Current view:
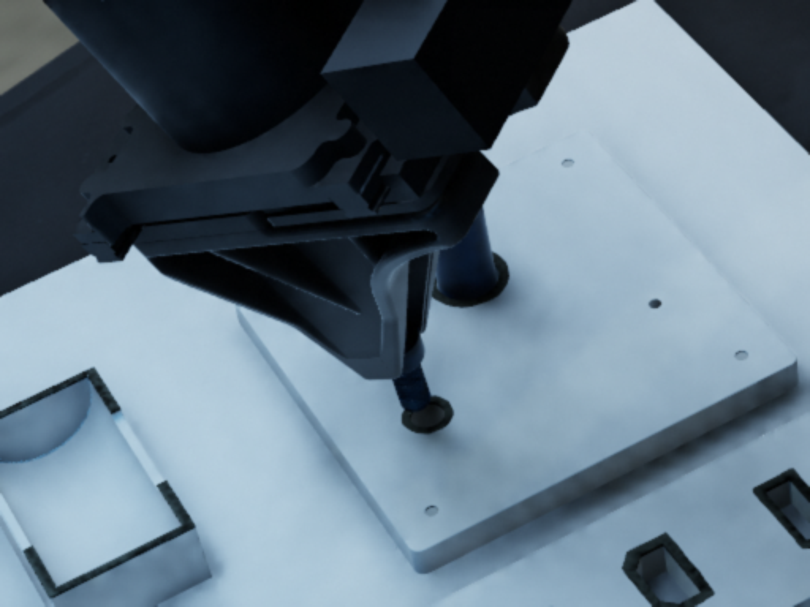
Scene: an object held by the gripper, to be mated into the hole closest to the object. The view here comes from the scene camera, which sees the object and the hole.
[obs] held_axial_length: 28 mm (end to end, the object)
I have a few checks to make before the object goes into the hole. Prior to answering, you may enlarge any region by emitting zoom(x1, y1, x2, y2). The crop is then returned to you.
zoom(340, 310, 500, 470)
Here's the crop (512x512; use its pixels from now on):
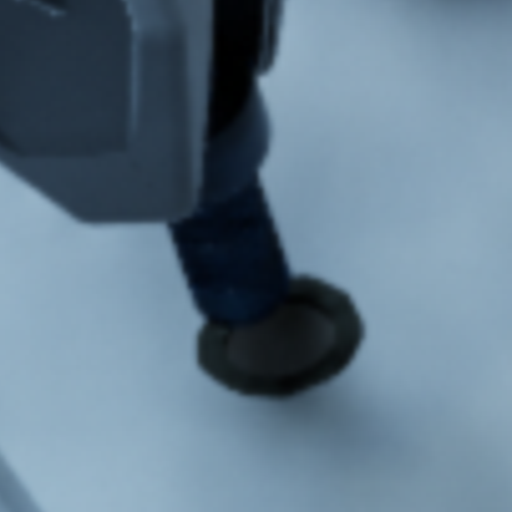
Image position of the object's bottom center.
x=243, y=289
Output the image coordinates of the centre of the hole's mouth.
x=279, y=336
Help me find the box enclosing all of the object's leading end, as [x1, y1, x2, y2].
[193, 247, 292, 330]
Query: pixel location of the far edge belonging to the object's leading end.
x=233, y=248
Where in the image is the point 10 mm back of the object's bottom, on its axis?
x=218, y=217
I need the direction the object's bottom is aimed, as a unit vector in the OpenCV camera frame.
[0.19, 0.59, 0.79]
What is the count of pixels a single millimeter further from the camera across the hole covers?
9.1
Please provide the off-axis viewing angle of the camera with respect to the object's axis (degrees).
36
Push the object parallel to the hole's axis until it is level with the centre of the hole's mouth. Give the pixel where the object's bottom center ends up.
x=255, y=341
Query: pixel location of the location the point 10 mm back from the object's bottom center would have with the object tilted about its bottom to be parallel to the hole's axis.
x=223, y=203
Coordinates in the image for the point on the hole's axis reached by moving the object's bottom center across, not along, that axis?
x=267, y=283
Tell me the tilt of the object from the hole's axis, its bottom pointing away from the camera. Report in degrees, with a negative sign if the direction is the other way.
8
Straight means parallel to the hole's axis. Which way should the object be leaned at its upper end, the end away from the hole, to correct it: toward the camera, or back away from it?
Back away from it
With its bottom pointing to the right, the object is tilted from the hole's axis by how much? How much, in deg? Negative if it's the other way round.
3
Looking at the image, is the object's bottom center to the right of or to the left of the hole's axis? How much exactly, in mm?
2.0 mm left
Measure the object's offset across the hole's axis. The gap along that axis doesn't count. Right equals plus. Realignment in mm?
2.0 mm
